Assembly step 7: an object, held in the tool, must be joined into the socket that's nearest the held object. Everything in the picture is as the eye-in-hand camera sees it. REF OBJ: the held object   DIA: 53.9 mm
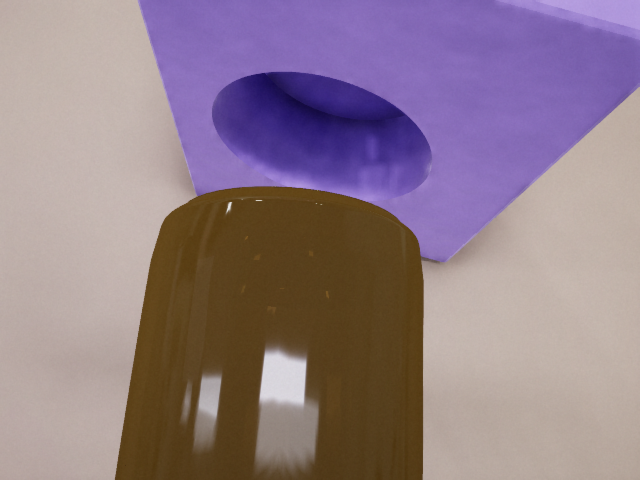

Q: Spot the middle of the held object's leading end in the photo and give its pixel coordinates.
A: (292, 228)
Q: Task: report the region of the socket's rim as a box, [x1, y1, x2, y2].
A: [212, 72, 432, 201]
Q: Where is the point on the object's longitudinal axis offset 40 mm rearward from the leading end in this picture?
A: (275, 432)
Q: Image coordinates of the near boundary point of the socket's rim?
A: (340, 80)
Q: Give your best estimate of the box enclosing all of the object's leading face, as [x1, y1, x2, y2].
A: [174, 182, 409, 258]
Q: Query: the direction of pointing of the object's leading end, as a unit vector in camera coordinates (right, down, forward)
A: [0.07, -0.96, 0.28]
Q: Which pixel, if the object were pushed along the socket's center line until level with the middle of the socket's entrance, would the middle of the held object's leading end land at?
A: (323, 120)
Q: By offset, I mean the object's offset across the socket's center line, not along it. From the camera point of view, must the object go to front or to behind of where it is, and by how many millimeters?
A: To behind, 12 mm
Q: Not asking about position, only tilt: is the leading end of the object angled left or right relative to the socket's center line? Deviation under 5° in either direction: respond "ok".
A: left
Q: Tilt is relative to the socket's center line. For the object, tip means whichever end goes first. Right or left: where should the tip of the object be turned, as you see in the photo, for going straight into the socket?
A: right
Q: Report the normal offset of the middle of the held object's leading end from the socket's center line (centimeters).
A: 1.2 cm
